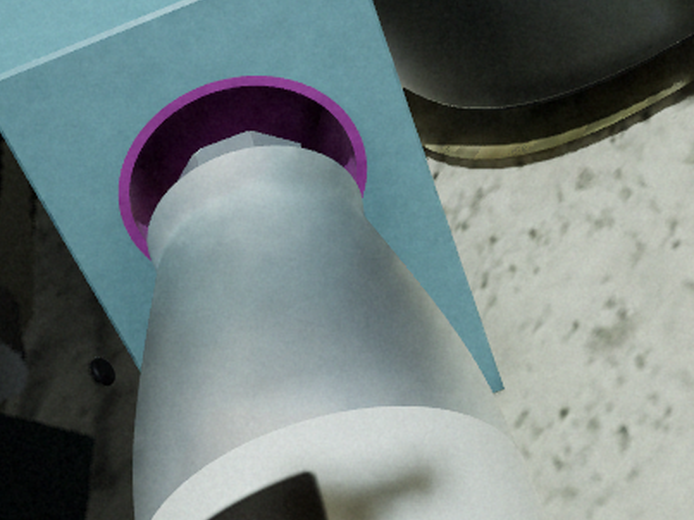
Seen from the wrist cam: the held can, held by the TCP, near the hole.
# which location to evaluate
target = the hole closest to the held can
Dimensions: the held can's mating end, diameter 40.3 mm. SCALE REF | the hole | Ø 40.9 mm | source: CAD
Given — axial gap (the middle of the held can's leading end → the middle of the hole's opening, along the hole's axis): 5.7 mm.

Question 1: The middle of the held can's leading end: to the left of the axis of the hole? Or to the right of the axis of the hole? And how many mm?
Left, 0.1 mm
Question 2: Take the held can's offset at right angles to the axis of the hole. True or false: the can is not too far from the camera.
True
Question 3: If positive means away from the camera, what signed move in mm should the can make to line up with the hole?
+4.2 mm
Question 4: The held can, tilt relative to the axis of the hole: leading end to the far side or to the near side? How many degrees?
Near side, 9 degrees
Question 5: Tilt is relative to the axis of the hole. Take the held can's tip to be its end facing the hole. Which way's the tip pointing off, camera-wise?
Toward the camera.
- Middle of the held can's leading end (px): (244, 185)
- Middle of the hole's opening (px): (244, 186)
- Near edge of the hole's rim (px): (216, 91)
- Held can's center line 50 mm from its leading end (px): (308, 425)
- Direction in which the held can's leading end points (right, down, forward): [-0.22, -0.64, 0.74]
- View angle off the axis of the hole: 35 degrees
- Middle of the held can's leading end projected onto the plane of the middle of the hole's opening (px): (238, 167)
